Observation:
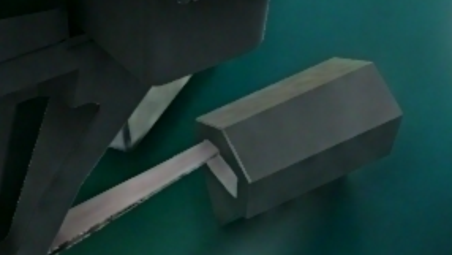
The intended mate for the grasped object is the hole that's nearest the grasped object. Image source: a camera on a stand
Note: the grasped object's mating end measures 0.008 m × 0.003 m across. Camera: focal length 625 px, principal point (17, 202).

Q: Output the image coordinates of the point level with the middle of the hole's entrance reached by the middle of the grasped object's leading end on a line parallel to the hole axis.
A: (214, 146)

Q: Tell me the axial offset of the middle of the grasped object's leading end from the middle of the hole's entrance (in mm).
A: 0.3

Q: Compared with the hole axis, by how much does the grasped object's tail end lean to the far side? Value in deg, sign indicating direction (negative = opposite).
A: -2

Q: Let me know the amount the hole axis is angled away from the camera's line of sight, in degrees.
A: 70

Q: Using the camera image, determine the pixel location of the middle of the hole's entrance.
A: (220, 168)

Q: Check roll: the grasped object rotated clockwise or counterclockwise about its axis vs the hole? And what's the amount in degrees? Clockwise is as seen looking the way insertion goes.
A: 2 deg counterclockwise

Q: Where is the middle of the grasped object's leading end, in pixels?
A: (213, 146)

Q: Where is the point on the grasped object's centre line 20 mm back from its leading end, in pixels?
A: (146, 184)

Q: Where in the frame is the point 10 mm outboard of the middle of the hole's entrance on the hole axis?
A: (185, 183)

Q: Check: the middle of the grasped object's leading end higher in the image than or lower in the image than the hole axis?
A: Higher

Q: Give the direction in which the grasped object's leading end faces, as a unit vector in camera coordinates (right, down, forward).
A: [0.87, -0.48, 0.08]

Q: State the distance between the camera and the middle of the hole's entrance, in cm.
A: 17.2 cm

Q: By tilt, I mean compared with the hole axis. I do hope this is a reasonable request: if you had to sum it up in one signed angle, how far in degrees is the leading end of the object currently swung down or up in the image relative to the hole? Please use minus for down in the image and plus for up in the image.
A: +5°

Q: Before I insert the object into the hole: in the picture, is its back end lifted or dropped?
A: Dropped
